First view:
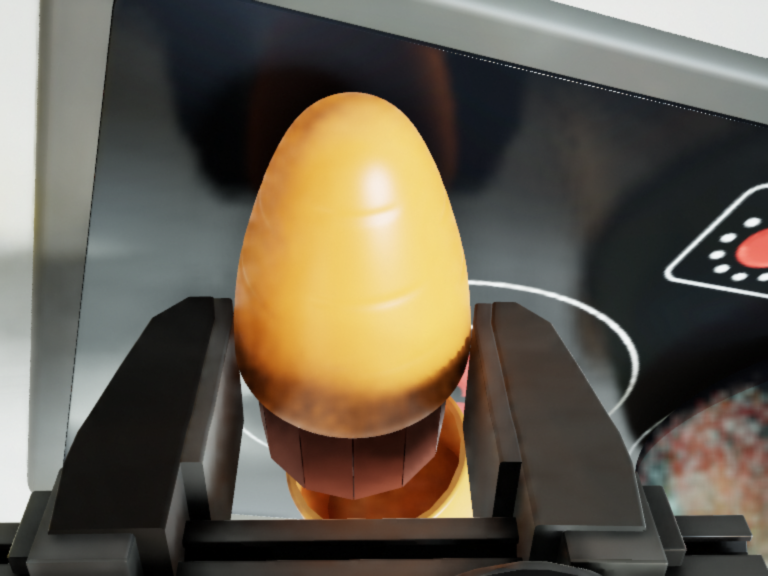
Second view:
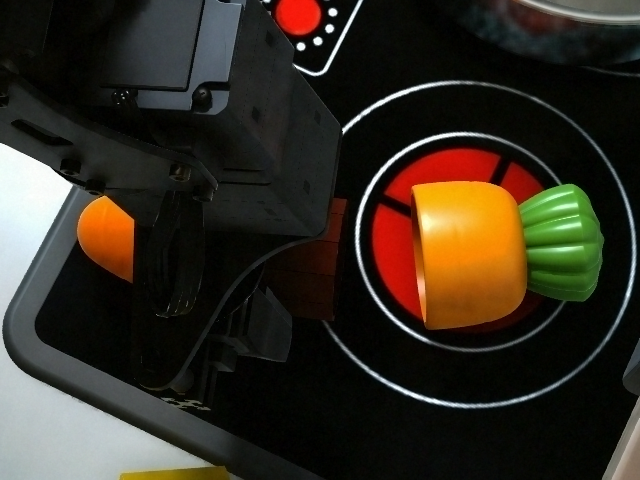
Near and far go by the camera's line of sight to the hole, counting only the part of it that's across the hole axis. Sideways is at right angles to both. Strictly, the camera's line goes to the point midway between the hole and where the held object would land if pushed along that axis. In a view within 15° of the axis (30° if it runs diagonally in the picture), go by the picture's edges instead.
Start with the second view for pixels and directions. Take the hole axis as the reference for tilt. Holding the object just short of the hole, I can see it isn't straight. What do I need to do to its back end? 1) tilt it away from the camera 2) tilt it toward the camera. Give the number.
2
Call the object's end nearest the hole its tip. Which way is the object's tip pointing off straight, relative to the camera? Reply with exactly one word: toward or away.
toward
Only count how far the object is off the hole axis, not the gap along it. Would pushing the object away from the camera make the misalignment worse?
No
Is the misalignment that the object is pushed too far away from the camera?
No
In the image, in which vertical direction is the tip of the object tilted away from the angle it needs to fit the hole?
Down
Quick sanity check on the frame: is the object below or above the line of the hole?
Above
